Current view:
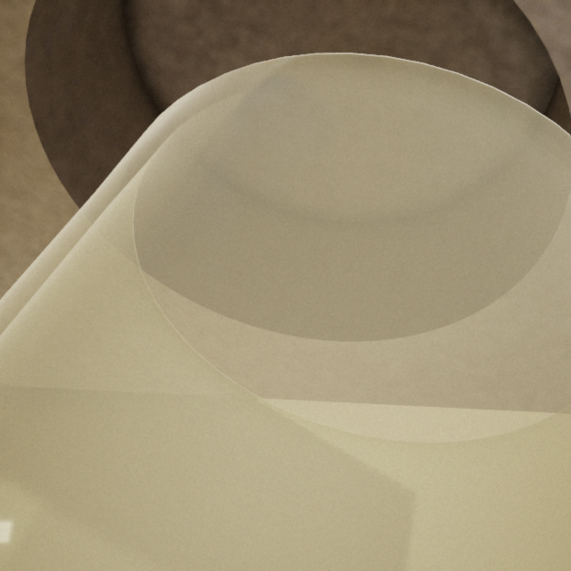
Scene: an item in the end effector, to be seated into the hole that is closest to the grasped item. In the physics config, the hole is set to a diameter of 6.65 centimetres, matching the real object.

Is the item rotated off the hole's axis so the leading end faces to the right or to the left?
right
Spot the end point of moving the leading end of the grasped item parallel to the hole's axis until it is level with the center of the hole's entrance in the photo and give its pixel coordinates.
(369, 246)
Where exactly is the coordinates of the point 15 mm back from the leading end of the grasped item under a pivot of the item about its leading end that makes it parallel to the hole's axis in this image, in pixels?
(329, 409)
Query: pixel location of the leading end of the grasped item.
(355, 301)
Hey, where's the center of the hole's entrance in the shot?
(279, 184)
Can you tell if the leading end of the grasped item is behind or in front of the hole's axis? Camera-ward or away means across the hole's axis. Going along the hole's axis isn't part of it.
behind
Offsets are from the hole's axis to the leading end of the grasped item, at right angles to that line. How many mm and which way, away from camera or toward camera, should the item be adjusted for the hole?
5.9 mm toward the camera.
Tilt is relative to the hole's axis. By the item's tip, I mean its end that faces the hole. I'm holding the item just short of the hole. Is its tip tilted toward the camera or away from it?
Away from the camera.
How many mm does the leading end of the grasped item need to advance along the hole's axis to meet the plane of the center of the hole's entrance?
9.5 mm
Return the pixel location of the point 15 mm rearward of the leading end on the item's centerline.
(324, 401)
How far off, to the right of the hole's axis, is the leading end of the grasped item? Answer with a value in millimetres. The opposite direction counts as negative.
13.5
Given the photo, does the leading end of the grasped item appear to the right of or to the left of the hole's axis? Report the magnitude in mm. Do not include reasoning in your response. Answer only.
13.5 mm right
